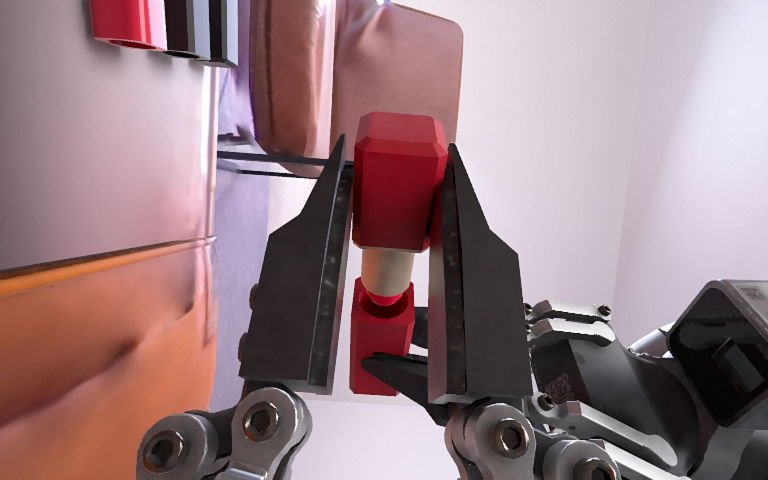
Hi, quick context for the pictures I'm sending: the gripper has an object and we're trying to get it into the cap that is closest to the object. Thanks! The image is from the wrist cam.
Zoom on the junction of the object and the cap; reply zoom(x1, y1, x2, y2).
zoom(290, 190, 490, 390)
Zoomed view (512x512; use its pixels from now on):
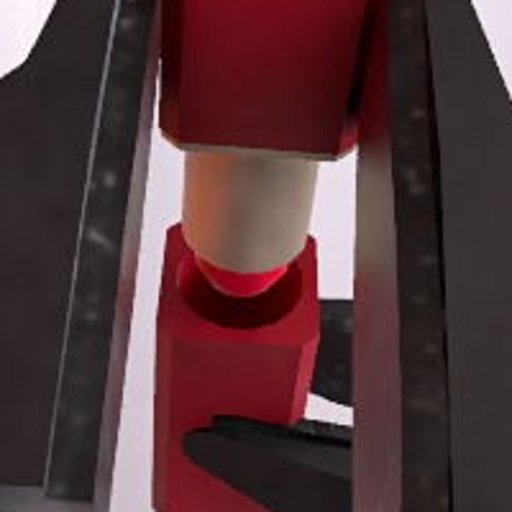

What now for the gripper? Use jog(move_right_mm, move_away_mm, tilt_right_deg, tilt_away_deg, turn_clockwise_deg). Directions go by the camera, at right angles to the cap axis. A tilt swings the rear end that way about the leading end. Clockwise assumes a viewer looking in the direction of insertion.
jog(0.1, 1.9, 0, -1, 0)
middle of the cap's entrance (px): (239, 279)
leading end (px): (239, 277)
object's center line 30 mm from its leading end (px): (259, 92)
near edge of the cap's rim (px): (234, 329)
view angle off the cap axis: 41.5 deg
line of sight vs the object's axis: 42.1 deg
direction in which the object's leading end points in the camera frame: [-0.07, 0.77, 0.63]
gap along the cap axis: 2.4 mm
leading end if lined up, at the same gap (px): (241, 267)
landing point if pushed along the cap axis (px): (238, 290)
